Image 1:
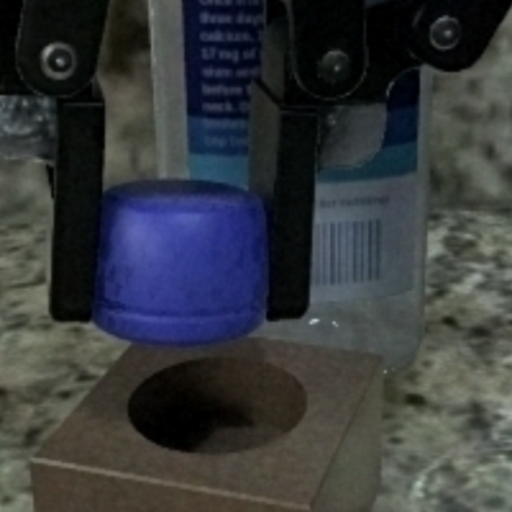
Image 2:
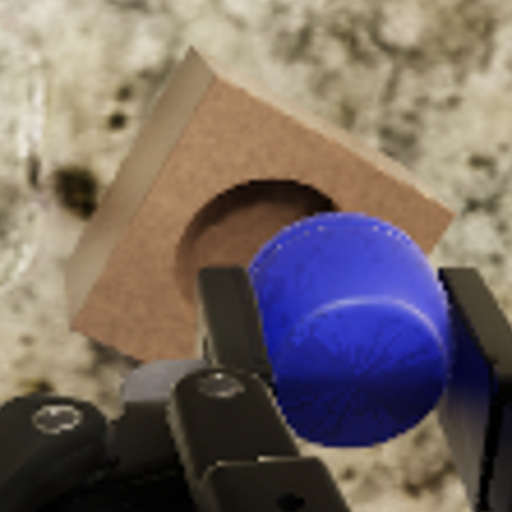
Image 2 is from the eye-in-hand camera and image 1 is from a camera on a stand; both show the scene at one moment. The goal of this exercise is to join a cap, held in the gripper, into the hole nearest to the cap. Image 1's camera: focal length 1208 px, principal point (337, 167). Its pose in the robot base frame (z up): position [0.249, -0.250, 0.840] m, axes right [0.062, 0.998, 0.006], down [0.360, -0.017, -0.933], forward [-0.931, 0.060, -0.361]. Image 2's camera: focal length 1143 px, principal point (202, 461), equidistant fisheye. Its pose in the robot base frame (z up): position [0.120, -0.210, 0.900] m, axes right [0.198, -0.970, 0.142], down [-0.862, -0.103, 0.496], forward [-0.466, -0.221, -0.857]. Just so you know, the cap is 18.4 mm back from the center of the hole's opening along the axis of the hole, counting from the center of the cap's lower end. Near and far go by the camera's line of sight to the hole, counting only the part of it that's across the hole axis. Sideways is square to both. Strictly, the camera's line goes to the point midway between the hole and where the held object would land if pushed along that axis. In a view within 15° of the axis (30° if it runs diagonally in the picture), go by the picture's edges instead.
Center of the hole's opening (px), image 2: (267, 269)
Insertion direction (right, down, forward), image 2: [-0.14, -0.50, 0.86]

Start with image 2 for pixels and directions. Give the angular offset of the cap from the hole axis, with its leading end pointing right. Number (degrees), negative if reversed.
+10.0

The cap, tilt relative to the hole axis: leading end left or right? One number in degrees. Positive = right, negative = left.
+10.0
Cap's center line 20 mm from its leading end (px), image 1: (182, 208)
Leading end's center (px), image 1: (177, 322)
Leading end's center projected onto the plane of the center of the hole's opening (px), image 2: (308, 254)
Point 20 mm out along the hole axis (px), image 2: (293, 314)

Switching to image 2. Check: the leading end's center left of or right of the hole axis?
Right
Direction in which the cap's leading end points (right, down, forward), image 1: [-0.07, 0.98, 0.19]
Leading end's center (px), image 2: (335, 293)

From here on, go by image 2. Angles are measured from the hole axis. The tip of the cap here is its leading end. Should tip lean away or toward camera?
away
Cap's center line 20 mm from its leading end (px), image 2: (353, 366)
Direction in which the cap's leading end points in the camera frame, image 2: [-0.03, -0.63, 0.78]
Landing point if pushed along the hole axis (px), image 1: (181, 415)
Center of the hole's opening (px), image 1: (218, 402)

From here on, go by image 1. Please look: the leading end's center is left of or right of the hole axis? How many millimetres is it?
Left, 6.6 mm

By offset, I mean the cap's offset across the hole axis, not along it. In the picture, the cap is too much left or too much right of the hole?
Too much left

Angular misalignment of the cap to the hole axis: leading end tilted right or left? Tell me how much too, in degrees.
Left, 4.9°

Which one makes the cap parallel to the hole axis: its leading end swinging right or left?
Right
